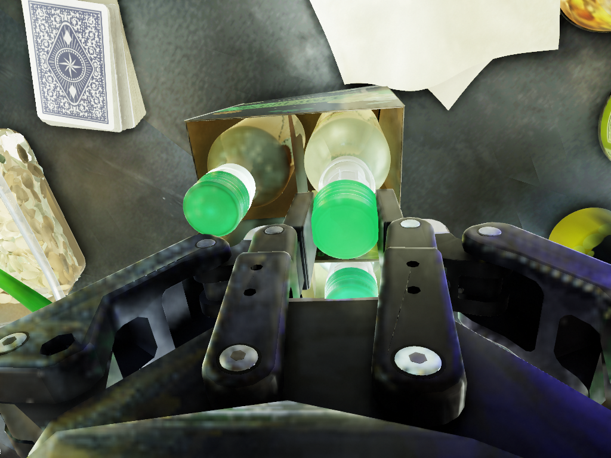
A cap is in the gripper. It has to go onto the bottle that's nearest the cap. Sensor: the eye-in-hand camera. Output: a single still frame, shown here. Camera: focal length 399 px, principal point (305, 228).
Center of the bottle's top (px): (346, 201)
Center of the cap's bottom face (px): (345, 207)
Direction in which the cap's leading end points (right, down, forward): [0.11, -0.52, 0.85]
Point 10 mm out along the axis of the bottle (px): (346, 210)
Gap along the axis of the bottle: 8 mm
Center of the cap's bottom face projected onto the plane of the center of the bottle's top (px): (345, 200)
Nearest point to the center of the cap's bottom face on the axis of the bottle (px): (346, 208)
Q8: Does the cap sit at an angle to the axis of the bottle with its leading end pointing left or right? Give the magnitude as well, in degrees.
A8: Right, 1°
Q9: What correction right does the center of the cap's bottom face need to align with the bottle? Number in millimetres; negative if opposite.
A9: 0
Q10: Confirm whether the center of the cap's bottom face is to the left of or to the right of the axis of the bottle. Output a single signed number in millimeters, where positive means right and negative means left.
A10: 0
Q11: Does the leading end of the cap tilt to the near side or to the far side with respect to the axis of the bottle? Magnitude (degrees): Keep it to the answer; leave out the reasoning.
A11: Near side, 8°
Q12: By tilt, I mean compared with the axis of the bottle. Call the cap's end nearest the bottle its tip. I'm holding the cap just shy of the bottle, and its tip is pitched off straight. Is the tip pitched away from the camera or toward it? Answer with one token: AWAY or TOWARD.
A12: TOWARD
